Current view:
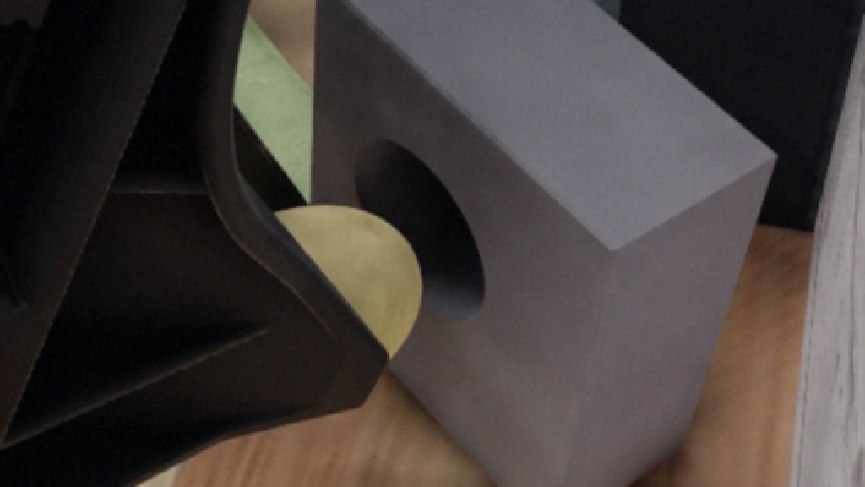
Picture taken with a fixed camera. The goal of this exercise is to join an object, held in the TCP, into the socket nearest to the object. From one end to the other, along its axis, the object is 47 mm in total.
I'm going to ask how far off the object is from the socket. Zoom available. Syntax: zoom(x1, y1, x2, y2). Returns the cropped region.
zoom(220, 40, 600, 420)
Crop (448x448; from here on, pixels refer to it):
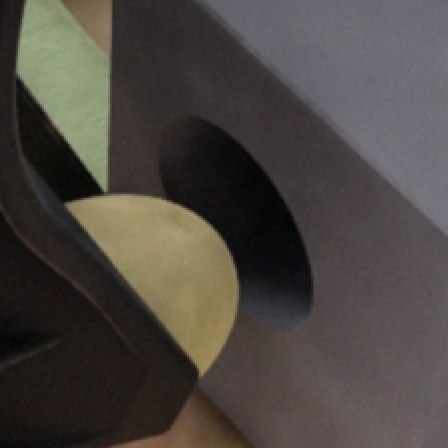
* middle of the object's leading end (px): (218, 250)
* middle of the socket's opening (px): (232, 224)
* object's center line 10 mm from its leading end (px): (163, 279)
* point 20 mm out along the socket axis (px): (120, 285)
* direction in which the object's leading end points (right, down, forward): [0.77, -0.40, 0.49]
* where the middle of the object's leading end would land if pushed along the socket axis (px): (232, 243)
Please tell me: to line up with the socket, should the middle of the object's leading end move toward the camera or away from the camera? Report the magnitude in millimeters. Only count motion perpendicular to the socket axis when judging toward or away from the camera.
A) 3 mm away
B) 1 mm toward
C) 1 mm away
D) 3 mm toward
D
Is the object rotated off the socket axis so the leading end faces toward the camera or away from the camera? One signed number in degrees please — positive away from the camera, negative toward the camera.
3
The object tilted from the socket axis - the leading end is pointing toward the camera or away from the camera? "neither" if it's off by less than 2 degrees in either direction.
away
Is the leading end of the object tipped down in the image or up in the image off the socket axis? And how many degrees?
1 degree down
